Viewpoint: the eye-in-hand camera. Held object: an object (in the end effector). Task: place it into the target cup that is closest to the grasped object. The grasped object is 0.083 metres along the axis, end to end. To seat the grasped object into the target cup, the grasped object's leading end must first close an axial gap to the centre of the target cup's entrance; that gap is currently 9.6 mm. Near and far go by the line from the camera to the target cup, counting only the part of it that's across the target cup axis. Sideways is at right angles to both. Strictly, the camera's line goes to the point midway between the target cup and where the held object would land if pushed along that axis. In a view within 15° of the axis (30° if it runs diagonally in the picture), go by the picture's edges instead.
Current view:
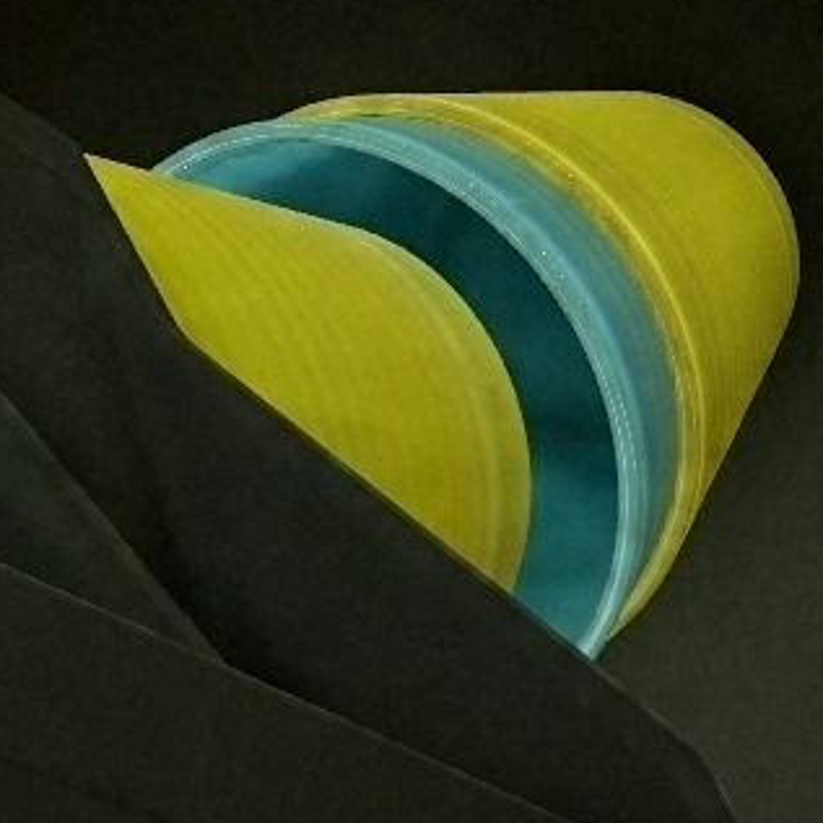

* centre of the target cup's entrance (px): [317, 451]
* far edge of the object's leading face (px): [150, 564]
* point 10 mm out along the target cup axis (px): [271, 479]
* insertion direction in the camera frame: [0.59, -0.28, 0.75]
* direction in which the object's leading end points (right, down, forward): [0.64, -0.07, 0.76]
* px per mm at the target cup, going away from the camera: 6.8
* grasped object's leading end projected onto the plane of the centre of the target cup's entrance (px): [354, 441]
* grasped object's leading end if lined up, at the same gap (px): [274, 477]

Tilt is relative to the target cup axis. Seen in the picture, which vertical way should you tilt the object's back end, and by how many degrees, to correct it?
Down, 12°

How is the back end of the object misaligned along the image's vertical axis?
Tilted up

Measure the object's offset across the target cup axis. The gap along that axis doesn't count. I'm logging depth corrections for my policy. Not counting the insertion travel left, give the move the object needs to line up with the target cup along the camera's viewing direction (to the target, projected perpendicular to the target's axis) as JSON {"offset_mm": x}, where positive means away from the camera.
{"offset_mm": 5}
